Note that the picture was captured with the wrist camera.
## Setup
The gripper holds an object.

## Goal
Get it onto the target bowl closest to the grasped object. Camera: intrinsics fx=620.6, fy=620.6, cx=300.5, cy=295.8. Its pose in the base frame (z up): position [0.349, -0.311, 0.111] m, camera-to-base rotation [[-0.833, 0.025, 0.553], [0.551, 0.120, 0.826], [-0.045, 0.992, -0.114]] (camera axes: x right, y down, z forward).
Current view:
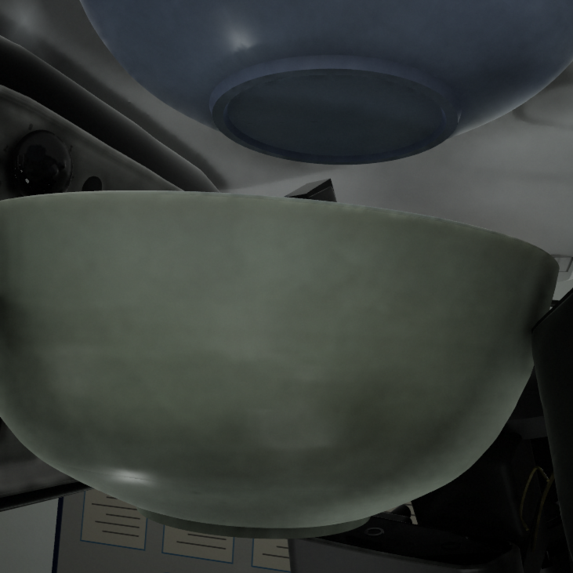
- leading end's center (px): x=267, y=261
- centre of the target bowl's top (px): x=333, y=125
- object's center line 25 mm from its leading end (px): x=260, y=365
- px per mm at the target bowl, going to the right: 4.5
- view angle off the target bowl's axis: 68.0°
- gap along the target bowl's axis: 28 mm
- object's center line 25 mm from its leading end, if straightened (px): x=261, y=365
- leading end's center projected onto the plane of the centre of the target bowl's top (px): x=273, y=148
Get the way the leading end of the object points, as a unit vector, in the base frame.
[-0.02, -0.01, -1.00]
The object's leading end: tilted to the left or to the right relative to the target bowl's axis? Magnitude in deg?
0.9° right
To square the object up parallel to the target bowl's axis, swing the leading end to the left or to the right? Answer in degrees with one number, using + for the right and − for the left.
-0.9
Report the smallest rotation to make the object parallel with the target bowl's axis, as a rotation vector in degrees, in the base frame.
[0, -1, 0]
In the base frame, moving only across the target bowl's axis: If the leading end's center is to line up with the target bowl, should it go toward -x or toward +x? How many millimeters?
20 mm -x
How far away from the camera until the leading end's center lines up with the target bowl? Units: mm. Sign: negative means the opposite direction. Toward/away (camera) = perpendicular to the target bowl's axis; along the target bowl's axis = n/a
-16
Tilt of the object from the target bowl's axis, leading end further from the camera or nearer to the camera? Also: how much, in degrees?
1.0° nearer
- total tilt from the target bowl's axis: 1.4°
